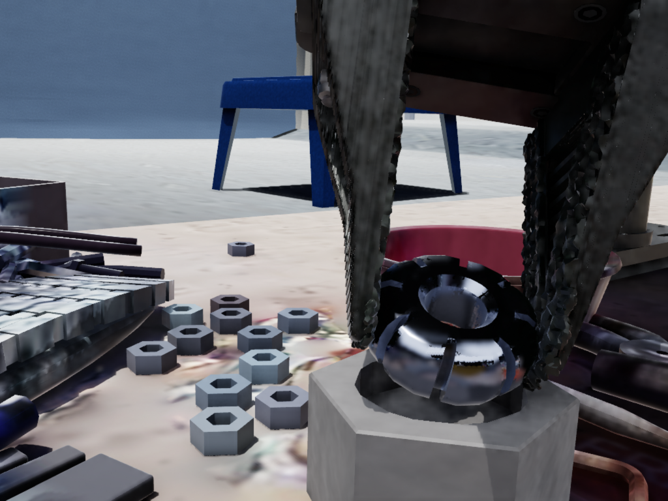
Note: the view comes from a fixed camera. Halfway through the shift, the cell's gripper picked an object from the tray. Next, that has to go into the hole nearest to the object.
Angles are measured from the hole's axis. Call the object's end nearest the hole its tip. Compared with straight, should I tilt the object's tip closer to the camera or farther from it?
Closer to the camera.
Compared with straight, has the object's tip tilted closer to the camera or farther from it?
Farther from the camera.
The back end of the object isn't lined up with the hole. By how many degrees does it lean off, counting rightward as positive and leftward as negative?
+10°
